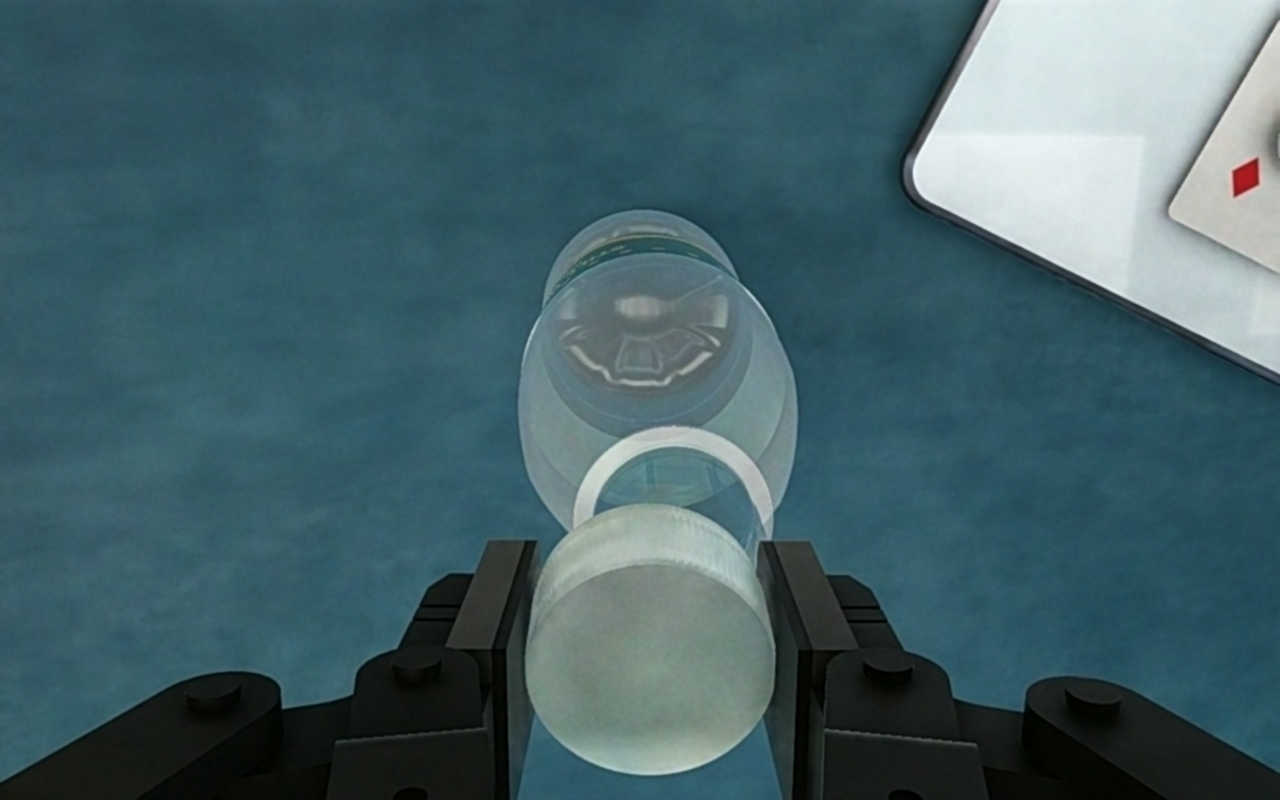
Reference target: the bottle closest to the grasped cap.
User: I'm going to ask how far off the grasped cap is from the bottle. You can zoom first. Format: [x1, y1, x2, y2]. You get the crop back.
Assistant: [490, 440, 850, 800]
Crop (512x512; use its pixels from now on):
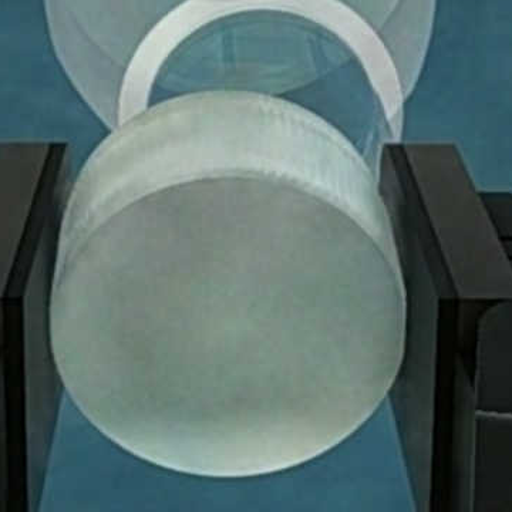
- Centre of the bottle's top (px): (269, 179)
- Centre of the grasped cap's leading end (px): (224, 233)
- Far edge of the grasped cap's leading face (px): (239, 366)
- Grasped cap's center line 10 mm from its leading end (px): (226, 291)
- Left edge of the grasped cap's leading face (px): (66, 246)
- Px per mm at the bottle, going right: 10.1
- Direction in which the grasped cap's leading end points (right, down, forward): [-0.01, -0.35, 0.94]
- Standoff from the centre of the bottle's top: 6.1 mm
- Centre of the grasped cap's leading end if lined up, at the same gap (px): (272, 204)
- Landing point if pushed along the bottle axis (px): (223, 207)
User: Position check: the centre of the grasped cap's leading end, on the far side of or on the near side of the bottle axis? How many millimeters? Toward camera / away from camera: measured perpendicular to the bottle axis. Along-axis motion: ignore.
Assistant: Far side, 2.5 mm
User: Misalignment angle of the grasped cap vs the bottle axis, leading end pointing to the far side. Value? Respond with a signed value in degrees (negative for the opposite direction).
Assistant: -6
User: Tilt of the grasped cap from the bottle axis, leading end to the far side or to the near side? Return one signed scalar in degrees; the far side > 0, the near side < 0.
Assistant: -6
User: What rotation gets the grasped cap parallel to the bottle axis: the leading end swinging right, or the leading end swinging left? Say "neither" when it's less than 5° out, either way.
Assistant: neither
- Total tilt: 6°
